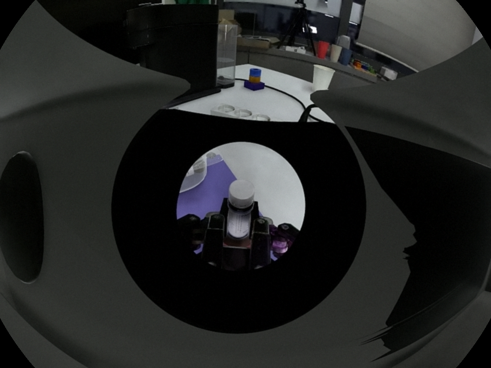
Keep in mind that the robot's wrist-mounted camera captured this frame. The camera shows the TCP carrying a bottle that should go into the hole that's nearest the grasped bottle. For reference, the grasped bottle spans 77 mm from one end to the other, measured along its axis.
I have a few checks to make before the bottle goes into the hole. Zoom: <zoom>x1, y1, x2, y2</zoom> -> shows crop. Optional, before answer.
<zoom>190, 170, 300, 280</zoom>
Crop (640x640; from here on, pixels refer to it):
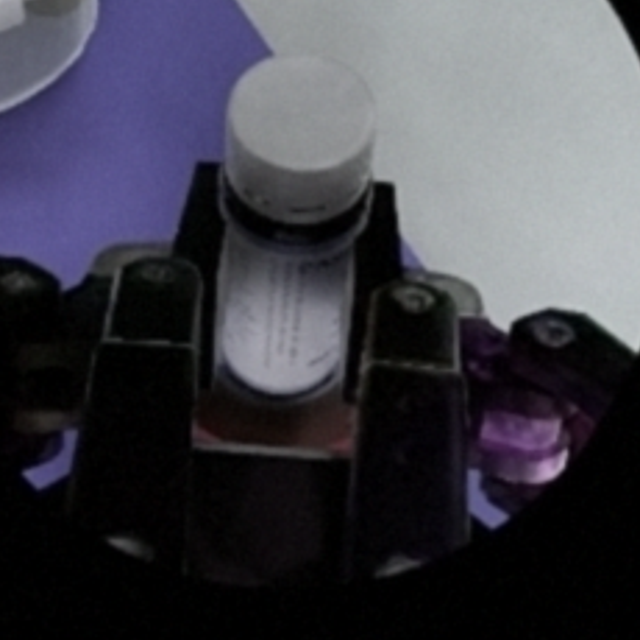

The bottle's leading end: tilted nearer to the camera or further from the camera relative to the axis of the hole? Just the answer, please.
further

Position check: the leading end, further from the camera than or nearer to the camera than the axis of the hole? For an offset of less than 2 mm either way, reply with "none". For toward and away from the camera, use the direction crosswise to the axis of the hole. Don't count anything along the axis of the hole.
nearer

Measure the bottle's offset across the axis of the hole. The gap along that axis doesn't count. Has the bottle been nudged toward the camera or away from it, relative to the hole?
Toward it

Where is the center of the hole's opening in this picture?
[281, 338]

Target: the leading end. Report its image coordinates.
[280, 346]

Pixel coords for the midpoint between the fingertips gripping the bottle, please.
[291, 224]

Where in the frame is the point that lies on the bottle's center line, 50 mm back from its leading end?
[293, 211]

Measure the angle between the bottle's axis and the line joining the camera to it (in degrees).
26 deg

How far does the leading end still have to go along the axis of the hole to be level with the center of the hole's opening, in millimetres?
3 mm

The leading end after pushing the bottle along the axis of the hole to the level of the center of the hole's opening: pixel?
[280, 353]
